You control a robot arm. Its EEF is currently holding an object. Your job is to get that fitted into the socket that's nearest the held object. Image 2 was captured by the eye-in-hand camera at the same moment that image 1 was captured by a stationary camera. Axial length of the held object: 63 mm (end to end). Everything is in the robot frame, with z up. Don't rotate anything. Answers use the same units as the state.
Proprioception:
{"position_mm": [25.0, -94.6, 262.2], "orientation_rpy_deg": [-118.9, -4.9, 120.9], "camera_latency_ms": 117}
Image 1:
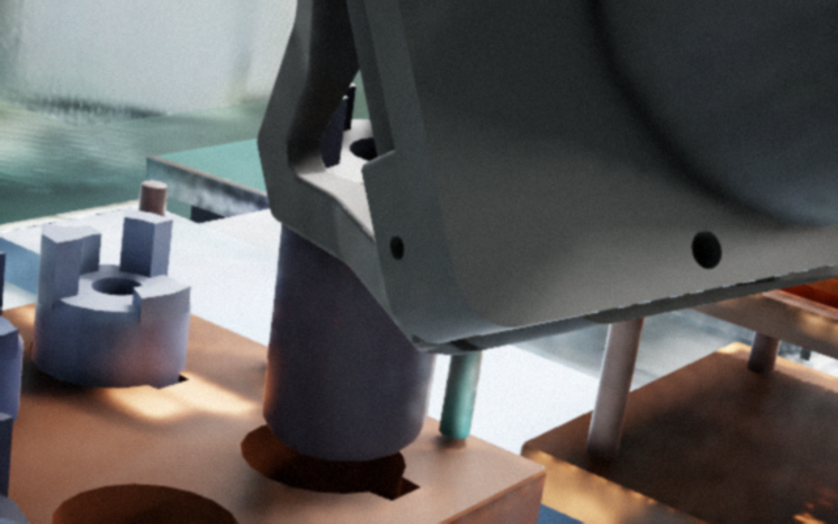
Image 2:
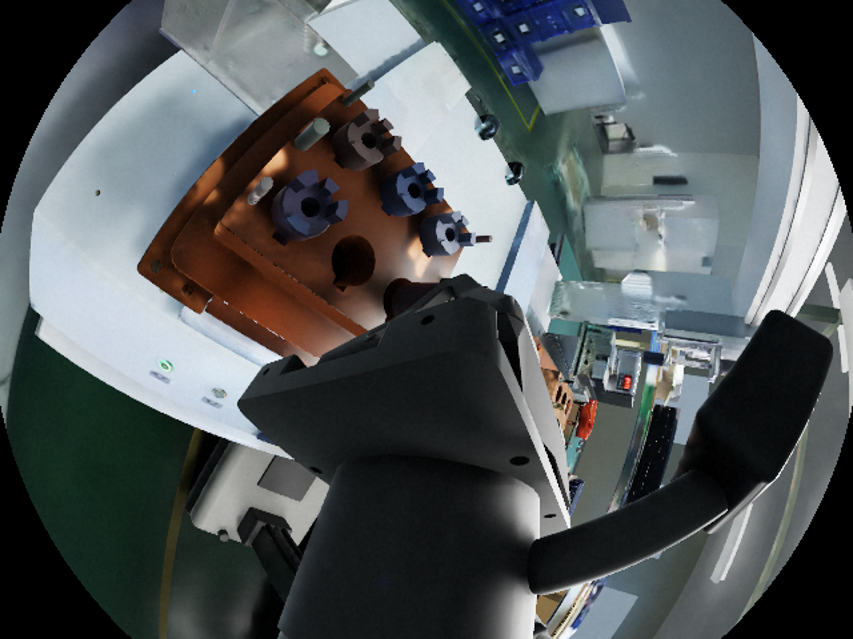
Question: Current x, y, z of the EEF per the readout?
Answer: [25.0, -94.6, 262.2]
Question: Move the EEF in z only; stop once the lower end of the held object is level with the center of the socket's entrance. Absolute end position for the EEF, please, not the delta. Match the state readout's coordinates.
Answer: [25.0, -94.6, 255.5]
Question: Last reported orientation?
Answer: [-118.9, -4.9, 120.9]
